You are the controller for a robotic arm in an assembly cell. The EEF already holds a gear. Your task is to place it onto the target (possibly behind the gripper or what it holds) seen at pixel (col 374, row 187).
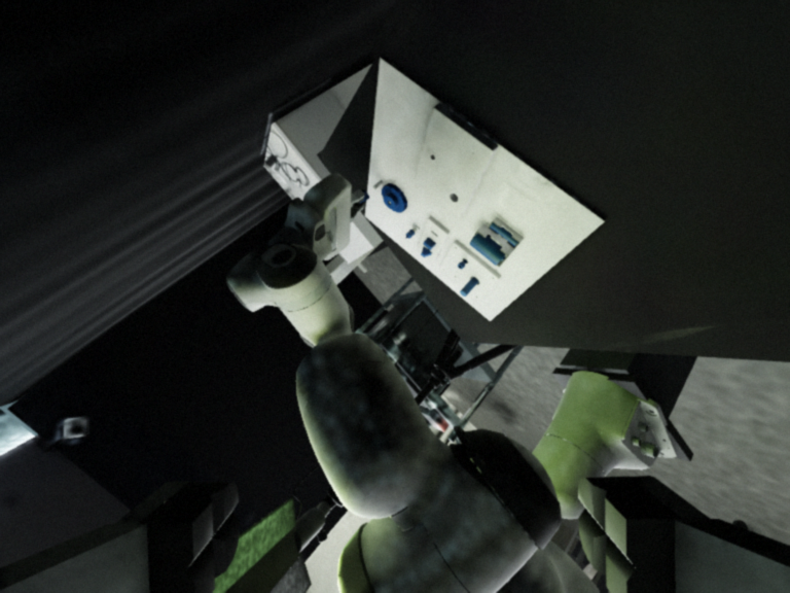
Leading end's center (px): (365, 194)
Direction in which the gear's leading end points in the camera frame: [0.65, -0.66, 0.37]
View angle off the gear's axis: 61°
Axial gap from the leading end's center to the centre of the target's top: 19.8 mm
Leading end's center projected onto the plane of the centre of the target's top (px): (372, 188)
